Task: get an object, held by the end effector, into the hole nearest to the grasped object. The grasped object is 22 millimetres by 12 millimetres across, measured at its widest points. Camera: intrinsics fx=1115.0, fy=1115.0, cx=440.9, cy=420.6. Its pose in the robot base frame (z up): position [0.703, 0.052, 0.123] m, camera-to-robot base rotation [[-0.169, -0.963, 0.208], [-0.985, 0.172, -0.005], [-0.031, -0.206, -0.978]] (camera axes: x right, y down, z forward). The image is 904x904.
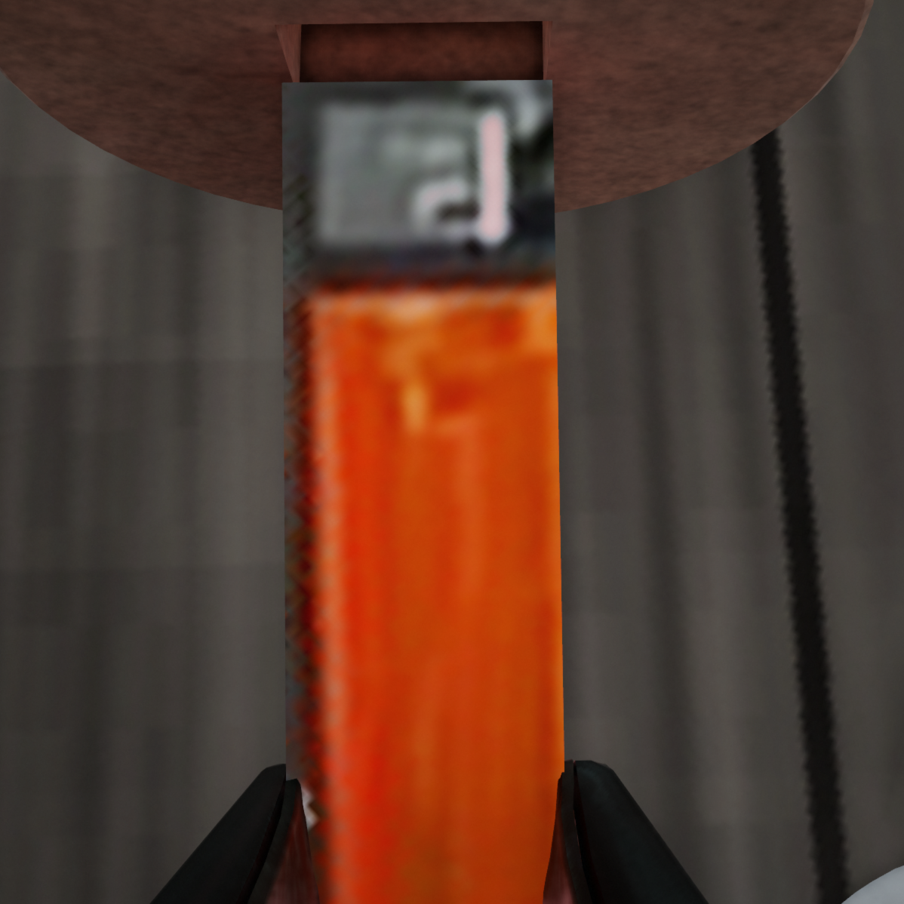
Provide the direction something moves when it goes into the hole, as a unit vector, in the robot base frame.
[0.98, -0.17, 0.00]

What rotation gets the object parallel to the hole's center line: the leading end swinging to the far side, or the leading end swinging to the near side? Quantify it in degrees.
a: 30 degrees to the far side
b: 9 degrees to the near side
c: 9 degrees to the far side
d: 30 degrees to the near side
c

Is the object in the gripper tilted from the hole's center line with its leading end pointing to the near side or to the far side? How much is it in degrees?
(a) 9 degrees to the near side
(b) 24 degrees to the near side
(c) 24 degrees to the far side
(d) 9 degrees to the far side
a

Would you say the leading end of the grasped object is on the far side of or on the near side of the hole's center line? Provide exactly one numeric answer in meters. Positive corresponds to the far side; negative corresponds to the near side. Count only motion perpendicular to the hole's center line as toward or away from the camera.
-0.0001

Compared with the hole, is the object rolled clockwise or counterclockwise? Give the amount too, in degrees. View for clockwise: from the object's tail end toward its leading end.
clockwise, 2 degrees

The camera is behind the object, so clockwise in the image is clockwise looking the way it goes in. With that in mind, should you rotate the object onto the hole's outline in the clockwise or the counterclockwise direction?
Rotate it in the counterclockwise direction.

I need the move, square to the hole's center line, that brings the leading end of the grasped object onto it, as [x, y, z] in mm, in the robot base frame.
[0.0, 0.1, -0.1]

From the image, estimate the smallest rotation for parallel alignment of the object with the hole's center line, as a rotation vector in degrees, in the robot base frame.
[2, 9, -1]

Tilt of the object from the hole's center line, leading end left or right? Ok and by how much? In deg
left, 1 degree

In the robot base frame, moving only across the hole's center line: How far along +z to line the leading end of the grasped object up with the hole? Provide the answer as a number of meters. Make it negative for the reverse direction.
-0.0001
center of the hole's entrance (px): [417, 63]
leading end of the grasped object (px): [418, 105]
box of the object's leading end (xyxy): [281, 79, 552, 128]
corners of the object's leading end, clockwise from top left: [281, 82], [552, 79], [538, 125], [299, 128]
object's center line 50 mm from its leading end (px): [425, 688]
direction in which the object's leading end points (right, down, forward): [-0.01, -1.00, 0.05]
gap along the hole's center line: 0.0041 m
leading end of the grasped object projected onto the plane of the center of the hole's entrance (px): [418, 62]
